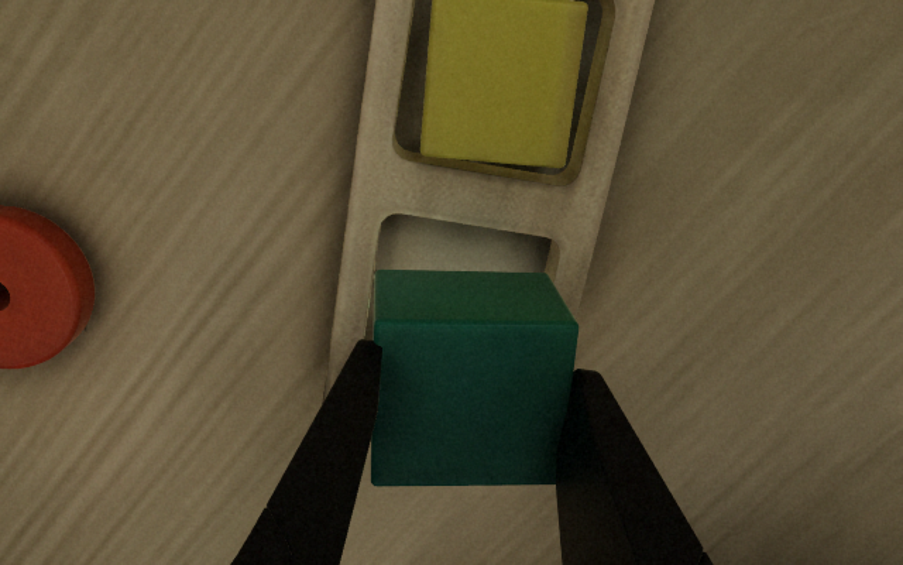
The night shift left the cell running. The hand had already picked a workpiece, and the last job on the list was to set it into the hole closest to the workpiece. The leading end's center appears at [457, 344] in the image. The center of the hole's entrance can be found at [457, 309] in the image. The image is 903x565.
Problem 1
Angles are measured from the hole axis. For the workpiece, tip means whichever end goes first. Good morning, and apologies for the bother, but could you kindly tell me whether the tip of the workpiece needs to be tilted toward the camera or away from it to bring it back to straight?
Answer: Away
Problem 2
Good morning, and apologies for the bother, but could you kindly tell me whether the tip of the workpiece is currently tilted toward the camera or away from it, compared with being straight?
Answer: Toward
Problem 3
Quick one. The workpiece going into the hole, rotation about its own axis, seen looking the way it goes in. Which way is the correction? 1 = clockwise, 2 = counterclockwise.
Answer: 1
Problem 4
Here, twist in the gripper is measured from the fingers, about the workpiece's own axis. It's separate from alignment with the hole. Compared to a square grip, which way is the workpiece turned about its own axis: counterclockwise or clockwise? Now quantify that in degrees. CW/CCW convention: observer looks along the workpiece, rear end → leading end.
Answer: counterclockwise, 8 deg
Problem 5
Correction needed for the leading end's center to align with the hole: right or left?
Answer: right
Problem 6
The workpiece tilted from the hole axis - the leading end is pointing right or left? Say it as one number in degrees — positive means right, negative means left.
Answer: -4
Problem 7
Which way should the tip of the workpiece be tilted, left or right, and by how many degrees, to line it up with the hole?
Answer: Right, 4 degrees
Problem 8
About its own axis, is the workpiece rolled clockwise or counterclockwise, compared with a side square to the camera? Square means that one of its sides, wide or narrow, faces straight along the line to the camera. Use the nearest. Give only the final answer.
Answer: clockwise
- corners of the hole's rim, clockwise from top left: [381, 210], [563, 240], [526, 400], [356, 375]
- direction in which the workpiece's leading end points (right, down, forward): [-0.09, -0.36, 0.93]
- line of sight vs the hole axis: 21 deg
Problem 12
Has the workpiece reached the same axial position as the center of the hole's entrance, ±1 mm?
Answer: no
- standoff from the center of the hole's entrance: 19.3 mm
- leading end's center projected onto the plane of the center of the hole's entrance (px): [454, 309]
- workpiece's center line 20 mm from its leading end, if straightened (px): [461, 391]
